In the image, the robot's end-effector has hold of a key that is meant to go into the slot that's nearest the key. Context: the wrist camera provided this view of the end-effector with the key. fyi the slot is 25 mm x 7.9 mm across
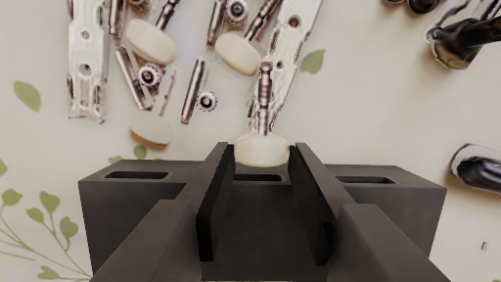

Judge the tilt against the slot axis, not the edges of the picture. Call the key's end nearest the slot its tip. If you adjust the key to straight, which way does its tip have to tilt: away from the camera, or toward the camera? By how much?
Toward the camera, 7 degrees

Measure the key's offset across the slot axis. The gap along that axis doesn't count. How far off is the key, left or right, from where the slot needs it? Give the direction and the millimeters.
3.0 mm right
